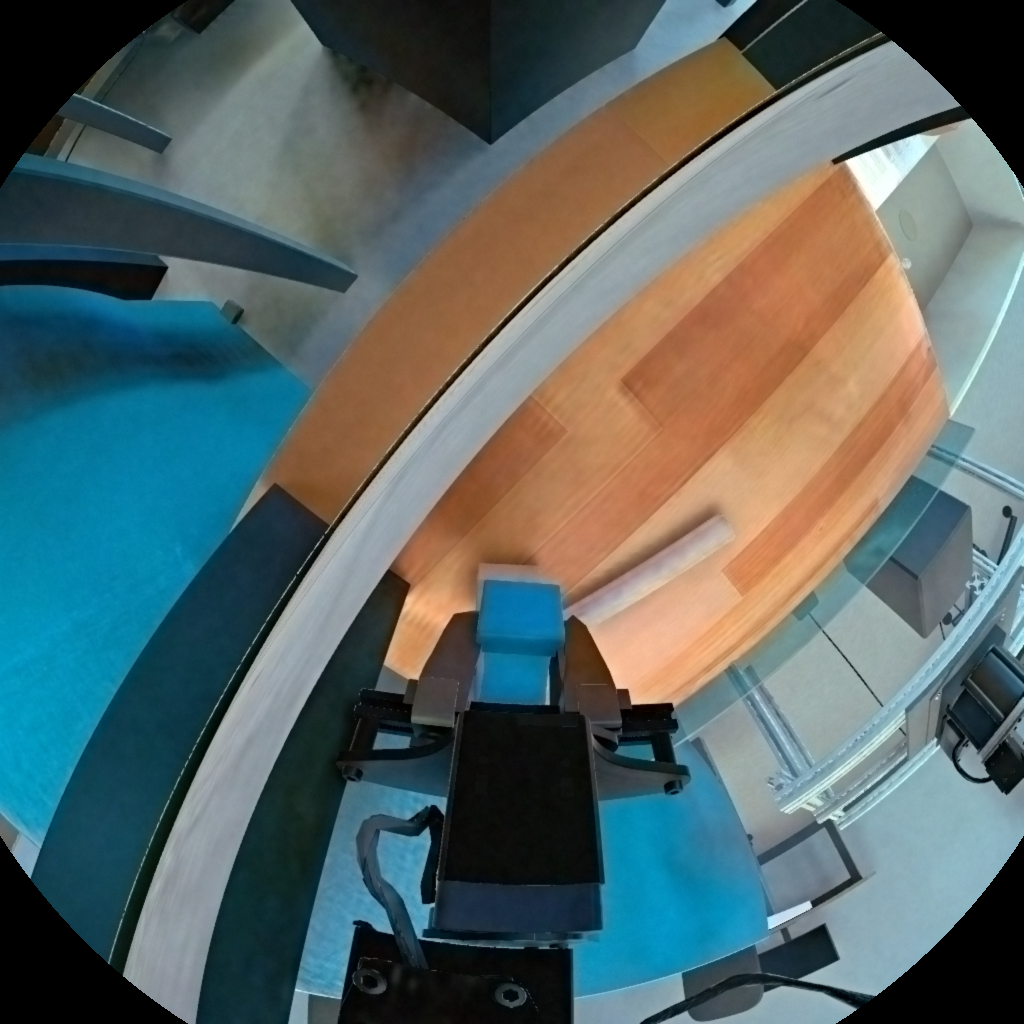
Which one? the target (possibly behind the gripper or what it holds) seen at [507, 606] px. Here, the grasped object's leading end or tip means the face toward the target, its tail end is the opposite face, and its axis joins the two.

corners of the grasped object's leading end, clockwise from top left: (484, 576), (560, 582), (541, 681), (479, 676)
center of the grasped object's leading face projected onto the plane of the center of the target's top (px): (512, 603)
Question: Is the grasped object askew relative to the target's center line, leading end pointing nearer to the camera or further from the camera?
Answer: nearer
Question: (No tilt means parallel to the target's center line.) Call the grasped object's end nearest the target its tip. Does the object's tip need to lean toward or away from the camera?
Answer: It needs to lean away from the camera.
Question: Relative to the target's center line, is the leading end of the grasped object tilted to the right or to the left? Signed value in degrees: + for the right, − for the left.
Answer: 6
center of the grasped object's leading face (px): (515, 635)
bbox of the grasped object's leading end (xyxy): [479, 576, 560, 681]
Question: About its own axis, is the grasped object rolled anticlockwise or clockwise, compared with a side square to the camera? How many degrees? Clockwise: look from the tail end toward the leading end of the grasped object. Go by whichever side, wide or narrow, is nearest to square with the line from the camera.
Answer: 4° clockwise
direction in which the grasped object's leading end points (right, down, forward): [0.03, -0.48, 0.88]
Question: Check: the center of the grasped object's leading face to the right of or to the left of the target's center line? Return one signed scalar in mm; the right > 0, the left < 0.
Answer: 2
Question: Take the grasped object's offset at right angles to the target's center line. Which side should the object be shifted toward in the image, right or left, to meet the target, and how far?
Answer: Left, 2 mm
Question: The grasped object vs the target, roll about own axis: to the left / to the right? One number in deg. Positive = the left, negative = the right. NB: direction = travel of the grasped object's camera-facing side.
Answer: 0
